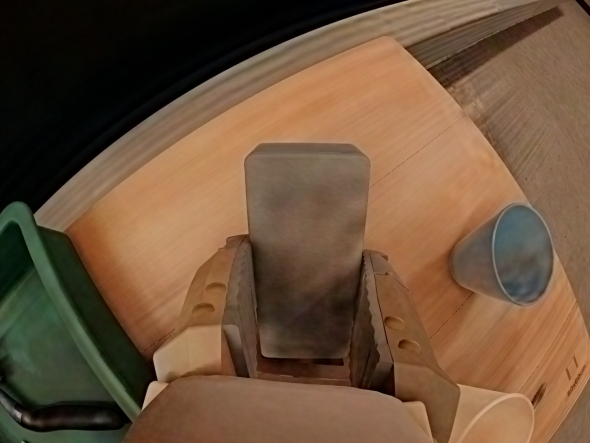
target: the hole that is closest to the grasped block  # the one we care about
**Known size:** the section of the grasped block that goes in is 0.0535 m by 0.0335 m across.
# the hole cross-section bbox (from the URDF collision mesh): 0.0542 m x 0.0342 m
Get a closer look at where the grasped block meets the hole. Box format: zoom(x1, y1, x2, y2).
zoom(180, 70, 500, 390)
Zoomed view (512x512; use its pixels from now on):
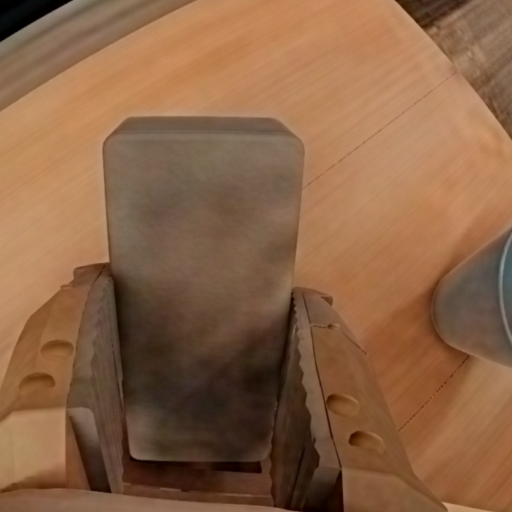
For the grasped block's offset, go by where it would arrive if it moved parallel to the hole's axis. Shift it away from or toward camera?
Away
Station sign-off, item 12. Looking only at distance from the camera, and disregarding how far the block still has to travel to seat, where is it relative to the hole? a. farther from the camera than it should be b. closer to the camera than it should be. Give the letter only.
b
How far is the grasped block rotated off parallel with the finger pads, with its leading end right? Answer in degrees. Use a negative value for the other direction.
1
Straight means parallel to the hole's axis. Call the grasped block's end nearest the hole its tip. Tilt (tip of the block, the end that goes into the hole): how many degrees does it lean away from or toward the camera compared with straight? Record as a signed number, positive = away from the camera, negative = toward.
8°
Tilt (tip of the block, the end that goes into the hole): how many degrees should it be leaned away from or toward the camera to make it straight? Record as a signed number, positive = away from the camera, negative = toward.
-8°
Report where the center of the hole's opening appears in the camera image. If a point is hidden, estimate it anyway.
(195, 440)
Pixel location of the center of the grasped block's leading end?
(198, 432)
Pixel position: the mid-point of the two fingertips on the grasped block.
(203, 299)
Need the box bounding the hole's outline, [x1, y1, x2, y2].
[128, 408, 262, 473]
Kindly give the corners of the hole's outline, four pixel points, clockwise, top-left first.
(136, 408), (252, 421), (262, 473), (128, 460)
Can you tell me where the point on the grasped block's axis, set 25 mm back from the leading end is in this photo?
(200, 388)
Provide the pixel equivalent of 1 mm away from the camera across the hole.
1.5
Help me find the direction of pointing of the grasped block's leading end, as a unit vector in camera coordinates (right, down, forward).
[0.00, 0.92, 0.40]
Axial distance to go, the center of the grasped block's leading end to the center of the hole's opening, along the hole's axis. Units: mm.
7 mm
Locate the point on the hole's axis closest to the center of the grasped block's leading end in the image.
(198, 428)
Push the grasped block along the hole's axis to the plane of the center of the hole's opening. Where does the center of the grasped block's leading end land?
(195, 445)
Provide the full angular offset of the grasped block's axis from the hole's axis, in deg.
11
